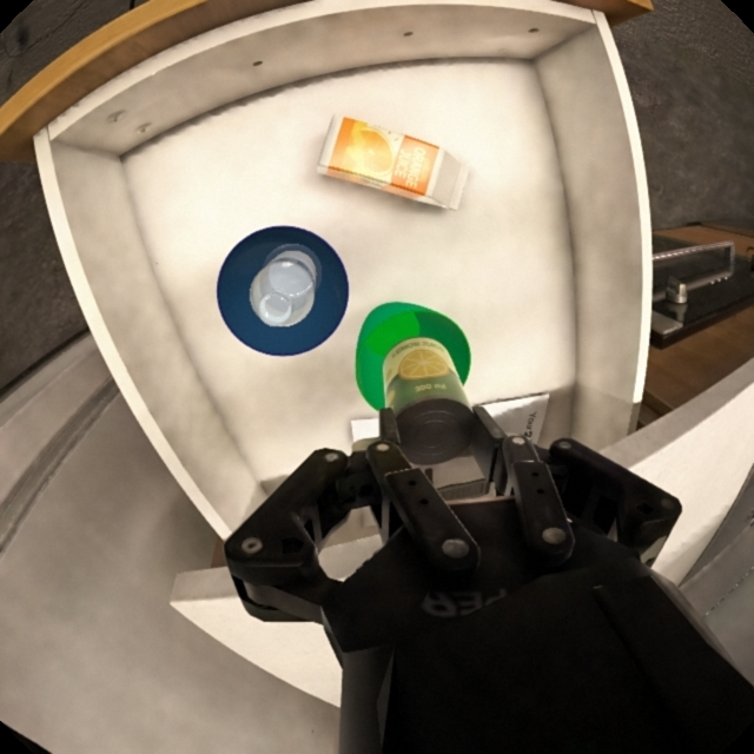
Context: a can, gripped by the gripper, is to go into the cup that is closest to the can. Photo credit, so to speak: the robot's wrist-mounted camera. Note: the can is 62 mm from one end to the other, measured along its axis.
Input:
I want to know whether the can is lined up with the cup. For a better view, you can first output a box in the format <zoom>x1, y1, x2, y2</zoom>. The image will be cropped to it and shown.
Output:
<zoom>280, 240, 520, 480</zoom>
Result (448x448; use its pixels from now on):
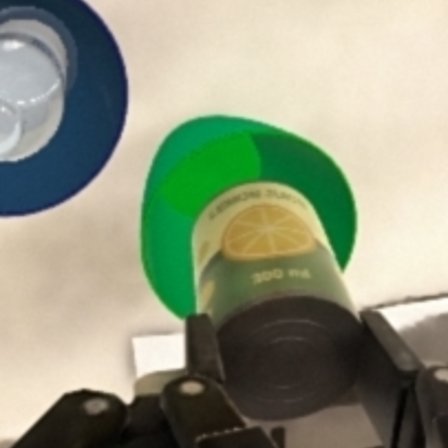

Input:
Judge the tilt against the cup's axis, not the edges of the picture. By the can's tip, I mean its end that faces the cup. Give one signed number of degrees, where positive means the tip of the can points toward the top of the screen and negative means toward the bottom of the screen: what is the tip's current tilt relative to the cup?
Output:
7

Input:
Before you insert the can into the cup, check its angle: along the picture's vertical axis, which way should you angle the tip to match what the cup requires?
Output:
Down

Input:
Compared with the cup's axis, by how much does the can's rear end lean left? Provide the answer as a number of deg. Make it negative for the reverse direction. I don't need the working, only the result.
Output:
7

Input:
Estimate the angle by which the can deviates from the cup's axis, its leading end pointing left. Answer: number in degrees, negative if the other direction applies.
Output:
-7

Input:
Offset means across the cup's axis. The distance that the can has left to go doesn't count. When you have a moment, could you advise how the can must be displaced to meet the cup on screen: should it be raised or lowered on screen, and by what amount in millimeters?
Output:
Lowered, 5.2 mm

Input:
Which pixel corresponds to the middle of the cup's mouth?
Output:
[253, 240]

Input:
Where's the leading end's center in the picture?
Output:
[256, 236]

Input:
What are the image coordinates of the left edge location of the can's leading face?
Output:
[192, 236]

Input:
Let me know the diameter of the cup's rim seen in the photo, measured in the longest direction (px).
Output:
215

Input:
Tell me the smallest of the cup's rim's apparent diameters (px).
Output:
190

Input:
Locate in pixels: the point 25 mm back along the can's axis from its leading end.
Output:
[266, 280]

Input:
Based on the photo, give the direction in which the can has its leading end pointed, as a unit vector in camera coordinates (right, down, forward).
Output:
[-0.03, -0.54, 0.84]

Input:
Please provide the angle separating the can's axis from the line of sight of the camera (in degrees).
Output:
32

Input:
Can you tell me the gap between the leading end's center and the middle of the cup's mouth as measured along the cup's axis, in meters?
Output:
0.0089

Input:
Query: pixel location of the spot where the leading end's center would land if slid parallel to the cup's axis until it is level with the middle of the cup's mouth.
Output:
[249, 226]

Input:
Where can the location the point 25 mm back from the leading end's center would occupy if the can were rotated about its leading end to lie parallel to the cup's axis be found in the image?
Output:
[277, 270]
